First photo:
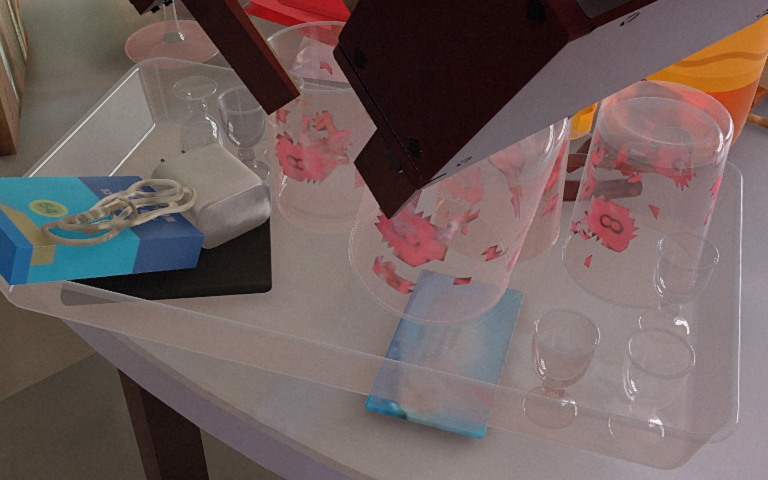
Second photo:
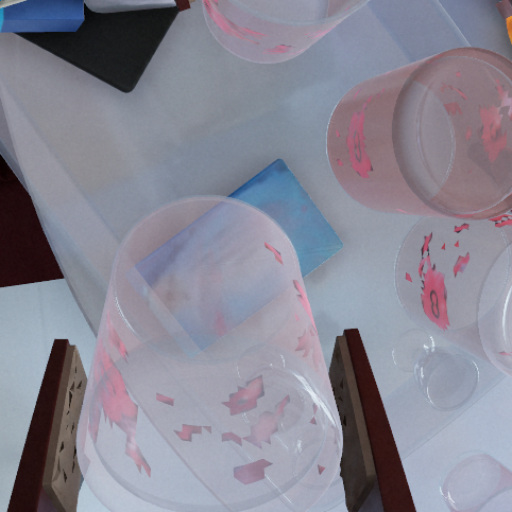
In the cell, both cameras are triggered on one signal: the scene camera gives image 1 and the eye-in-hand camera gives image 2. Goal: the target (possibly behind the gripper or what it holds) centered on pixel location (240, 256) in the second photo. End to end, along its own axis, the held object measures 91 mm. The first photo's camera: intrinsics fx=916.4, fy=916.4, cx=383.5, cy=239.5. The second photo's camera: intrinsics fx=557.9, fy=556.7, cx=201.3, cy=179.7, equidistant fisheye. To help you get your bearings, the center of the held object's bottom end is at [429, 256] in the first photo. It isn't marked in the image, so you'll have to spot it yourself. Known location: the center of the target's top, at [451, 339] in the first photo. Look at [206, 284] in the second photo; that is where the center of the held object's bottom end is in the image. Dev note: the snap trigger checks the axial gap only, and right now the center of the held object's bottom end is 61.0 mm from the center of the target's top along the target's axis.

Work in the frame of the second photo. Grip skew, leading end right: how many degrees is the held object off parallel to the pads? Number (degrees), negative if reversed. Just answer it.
-0.6
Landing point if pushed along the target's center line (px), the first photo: [422, 355]
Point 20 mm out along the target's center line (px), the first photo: [454, 309]
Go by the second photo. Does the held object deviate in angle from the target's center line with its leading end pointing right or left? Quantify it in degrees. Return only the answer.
0.1° left
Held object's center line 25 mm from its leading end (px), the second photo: [206, 319]
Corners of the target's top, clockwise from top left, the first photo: [420, 267], [525, 290], [487, 425], [367, 394]
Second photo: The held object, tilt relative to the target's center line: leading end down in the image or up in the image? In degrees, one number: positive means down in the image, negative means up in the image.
-14.6
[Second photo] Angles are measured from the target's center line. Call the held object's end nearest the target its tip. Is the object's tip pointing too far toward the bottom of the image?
No
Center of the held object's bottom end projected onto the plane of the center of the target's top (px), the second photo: [204, 257]
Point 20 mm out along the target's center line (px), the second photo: [244, 264]
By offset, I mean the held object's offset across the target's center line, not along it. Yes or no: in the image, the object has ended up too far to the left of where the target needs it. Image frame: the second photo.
Yes
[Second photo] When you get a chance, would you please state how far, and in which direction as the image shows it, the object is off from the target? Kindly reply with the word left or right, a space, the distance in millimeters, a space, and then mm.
left 16.8 mm
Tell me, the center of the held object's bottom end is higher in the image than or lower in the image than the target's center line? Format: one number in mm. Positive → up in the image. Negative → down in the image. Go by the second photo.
-0.2
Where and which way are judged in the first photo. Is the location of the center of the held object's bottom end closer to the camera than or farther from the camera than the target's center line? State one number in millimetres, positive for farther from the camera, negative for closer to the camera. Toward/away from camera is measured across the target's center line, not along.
-11.4
